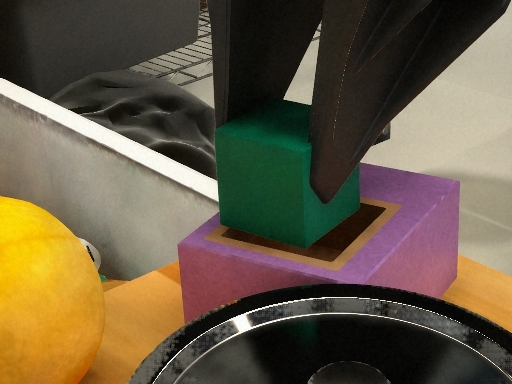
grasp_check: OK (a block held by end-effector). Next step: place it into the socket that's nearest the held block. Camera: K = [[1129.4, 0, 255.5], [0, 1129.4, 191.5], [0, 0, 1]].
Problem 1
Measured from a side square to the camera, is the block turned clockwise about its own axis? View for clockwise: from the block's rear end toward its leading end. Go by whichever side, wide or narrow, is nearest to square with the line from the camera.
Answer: Yes
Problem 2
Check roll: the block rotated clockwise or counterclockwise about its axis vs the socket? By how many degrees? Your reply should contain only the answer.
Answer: 5 deg clockwise
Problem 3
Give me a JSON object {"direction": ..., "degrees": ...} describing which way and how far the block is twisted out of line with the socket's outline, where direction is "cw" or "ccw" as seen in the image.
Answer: {"direction": "cw", "degrees": 5}
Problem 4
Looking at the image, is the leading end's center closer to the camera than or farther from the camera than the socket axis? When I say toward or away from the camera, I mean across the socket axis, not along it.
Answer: Farther
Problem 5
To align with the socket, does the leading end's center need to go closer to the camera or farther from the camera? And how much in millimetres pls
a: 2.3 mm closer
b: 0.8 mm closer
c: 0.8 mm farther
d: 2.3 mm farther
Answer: a
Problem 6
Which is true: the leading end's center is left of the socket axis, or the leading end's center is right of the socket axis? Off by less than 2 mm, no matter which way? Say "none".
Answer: Left
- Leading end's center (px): (290, 217)
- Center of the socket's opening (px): (304, 221)
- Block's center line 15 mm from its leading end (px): (288, 168)
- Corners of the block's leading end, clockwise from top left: (219, 225), (277, 187), (361, 209), (305, 250)
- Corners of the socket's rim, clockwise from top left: (219, 236), (281, 186), (387, 208), (331, 262)
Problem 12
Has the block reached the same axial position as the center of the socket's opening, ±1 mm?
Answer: Yes
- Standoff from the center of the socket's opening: 0.5 mm
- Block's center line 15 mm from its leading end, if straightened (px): (288, 169)
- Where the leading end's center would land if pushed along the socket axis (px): (290, 218)
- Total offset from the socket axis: 4.5 mm
